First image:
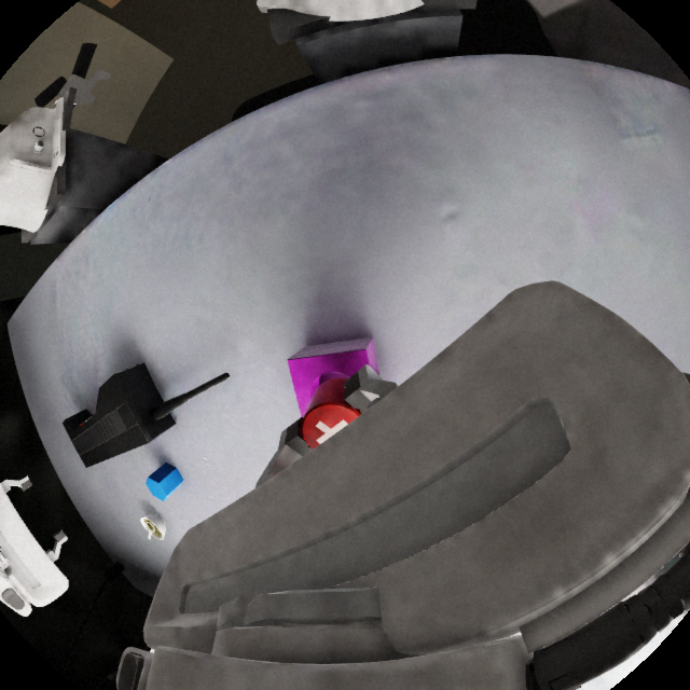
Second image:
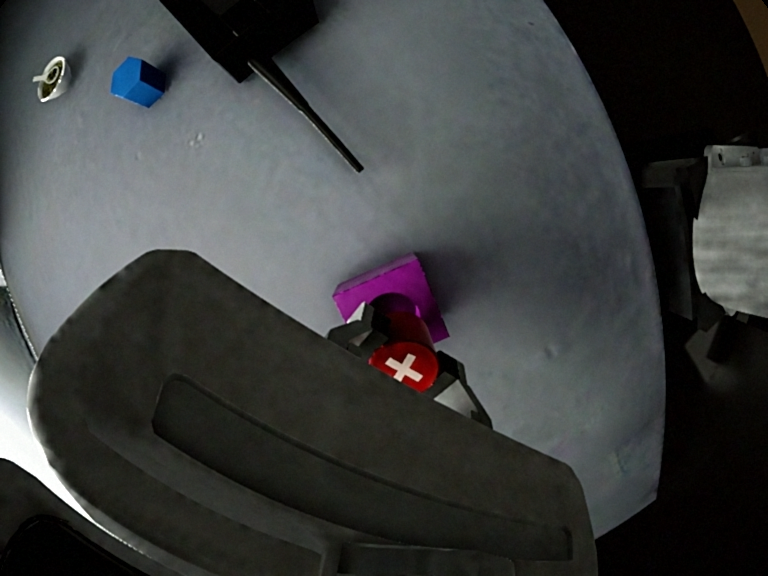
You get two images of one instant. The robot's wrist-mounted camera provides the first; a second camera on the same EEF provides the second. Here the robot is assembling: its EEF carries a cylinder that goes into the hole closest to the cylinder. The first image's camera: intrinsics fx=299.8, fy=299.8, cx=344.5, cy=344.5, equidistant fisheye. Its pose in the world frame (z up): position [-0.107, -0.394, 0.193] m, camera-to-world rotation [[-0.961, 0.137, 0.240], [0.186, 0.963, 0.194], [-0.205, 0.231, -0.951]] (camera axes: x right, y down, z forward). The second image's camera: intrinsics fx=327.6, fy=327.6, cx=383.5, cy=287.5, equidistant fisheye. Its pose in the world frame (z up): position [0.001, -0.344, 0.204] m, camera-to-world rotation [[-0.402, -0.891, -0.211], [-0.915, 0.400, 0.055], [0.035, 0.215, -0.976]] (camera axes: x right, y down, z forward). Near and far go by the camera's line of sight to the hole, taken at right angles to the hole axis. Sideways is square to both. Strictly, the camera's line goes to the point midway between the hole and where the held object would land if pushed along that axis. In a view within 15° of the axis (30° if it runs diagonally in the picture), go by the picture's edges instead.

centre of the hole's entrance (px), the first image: (335, 396)
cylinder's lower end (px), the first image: (340, 403)
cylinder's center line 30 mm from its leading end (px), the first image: (333, 431)
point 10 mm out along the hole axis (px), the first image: (331, 403)
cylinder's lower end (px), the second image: (399, 337)
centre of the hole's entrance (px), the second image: (391, 320)
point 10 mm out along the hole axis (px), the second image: (393, 326)
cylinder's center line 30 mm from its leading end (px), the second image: (404, 370)
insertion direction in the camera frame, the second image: [-0.04, -0.22, 0.98]
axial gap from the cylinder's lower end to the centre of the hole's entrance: 13.1 mm
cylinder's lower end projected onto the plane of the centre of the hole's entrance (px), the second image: (397, 329)
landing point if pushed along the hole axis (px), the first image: (345, 394)

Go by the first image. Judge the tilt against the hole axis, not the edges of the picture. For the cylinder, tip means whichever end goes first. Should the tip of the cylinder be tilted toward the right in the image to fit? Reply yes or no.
yes

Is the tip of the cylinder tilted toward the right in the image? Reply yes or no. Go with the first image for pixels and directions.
no

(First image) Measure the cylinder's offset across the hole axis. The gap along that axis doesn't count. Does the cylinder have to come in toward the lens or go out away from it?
out

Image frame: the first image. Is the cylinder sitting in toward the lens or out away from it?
in

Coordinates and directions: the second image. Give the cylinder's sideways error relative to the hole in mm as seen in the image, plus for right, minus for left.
+2.1 mm

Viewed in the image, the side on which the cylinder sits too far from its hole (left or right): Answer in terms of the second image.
Right
